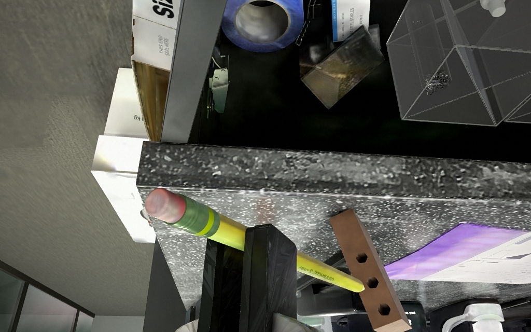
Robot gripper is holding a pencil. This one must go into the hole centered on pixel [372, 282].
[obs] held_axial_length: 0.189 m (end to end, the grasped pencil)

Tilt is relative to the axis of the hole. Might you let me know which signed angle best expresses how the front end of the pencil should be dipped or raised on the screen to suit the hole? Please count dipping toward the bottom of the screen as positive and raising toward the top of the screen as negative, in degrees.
+4.6°
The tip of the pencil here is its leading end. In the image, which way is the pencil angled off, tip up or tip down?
Tip up
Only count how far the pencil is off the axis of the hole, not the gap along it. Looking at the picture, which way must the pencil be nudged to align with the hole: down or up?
Up
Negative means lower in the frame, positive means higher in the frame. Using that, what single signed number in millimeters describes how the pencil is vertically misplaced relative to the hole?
-8.6 mm
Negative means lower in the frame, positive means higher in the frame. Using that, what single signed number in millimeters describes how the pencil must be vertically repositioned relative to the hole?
+8.6 mm
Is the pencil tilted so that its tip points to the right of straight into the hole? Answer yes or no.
yes
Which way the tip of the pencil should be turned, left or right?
It should be turned to the left.
